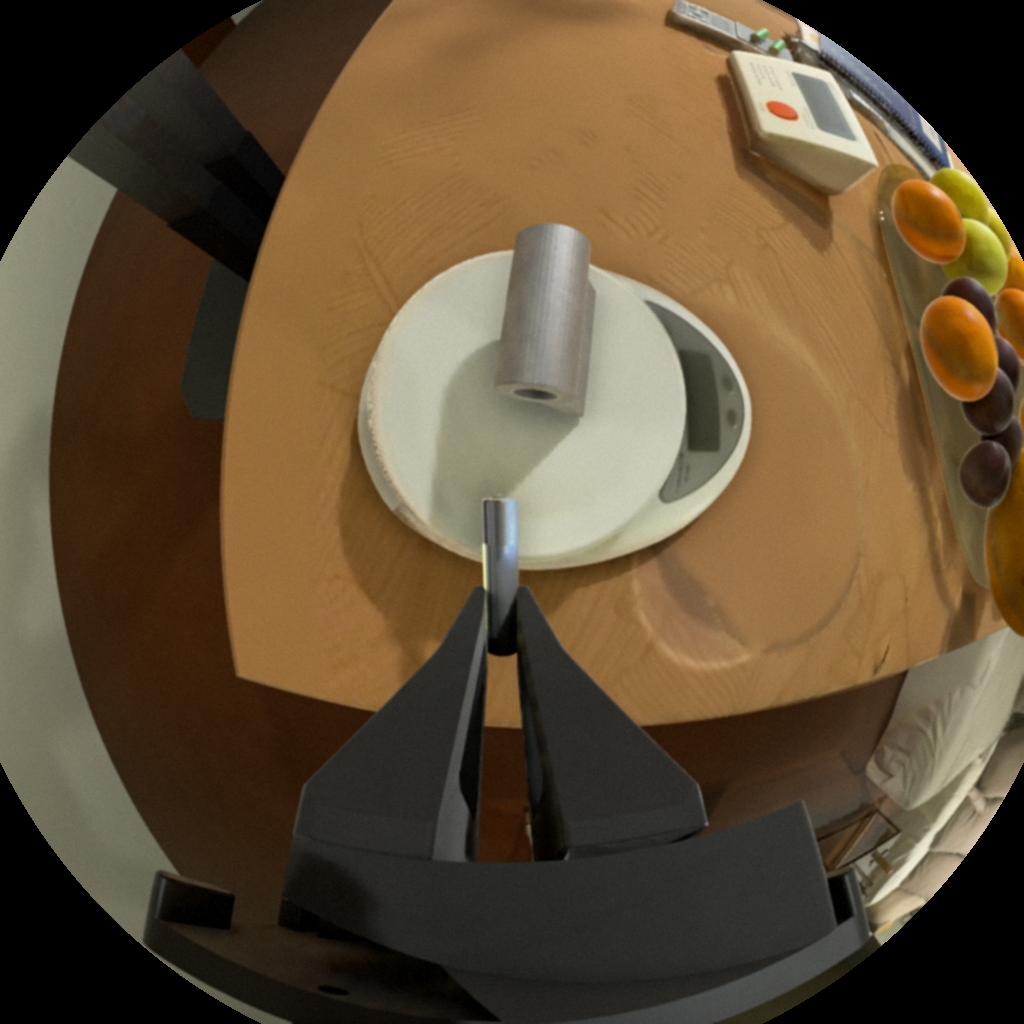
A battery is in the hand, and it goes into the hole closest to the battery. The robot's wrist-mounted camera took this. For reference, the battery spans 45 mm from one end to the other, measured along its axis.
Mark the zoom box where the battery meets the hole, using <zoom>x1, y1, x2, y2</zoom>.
<zoom>330, 320, 670, 660</zoom>
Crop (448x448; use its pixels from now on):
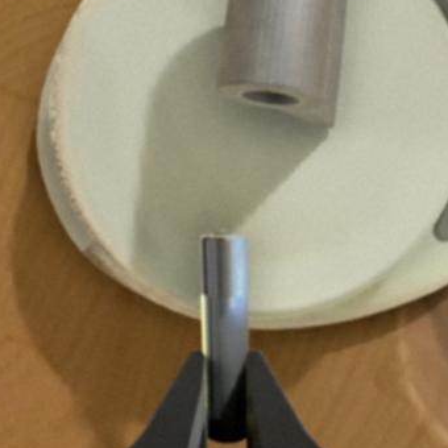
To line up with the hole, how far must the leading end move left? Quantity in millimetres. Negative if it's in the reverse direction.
-5.8
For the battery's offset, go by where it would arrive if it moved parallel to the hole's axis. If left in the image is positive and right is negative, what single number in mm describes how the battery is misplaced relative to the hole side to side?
+5.8 mm
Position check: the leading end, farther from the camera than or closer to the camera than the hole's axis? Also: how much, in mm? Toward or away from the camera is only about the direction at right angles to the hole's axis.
Farther, 6.0 mm
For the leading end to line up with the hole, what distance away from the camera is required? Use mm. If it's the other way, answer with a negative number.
-6.0
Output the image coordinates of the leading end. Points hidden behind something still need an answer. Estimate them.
[222, 230]
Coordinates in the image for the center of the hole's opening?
[269, 98]
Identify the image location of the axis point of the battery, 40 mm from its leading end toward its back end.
[225, 415]
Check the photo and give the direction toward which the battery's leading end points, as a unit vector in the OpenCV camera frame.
[-0.01, -0.99, -0.10]
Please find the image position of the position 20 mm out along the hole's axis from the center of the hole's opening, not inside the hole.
[256, 201]
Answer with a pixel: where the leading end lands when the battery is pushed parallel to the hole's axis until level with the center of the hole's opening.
[239, 100]
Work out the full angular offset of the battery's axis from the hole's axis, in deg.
7.8 degrees
